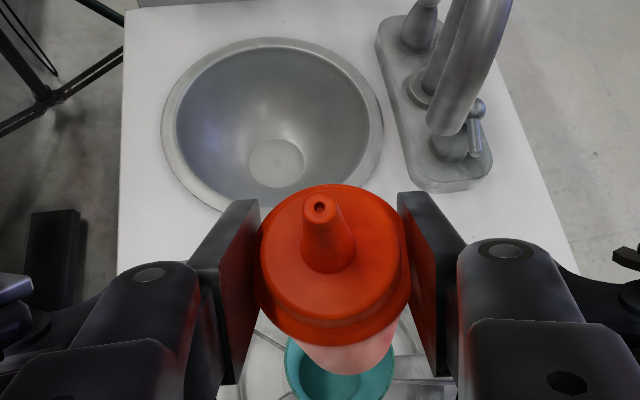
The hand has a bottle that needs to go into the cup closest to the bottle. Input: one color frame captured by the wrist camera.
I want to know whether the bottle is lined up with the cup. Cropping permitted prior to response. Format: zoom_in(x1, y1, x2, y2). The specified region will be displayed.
zoom_in(220, 120, 500, 400)
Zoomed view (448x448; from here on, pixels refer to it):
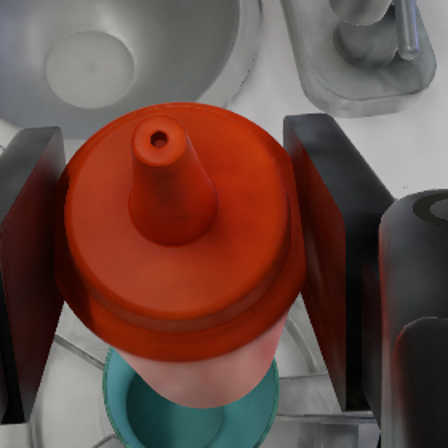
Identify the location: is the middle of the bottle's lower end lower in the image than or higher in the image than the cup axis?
Higher
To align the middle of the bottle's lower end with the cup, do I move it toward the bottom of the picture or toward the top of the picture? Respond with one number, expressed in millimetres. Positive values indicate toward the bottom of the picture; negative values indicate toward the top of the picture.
7.2
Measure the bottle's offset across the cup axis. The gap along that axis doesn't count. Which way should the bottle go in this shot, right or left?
It should go right.
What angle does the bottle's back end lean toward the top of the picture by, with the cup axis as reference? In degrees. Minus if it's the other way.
-1
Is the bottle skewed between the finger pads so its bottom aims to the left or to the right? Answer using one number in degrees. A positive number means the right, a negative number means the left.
1
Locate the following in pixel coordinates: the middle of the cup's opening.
(191, 381)
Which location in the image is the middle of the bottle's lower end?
(202, 329)
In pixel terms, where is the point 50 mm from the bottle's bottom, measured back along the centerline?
(191, 281)
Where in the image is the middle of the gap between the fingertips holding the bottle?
(178, 190)
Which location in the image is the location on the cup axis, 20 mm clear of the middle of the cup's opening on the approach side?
(198, 371)
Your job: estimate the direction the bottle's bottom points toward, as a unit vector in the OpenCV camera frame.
[0.09, 0.41, 0.91]
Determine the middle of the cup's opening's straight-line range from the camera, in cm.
21.8 cm
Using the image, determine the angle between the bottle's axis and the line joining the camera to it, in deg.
9 degrees
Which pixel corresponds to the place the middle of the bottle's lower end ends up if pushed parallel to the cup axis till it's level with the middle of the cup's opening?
(188, 354)
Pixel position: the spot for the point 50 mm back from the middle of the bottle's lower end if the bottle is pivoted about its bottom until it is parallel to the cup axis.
(232, 275)
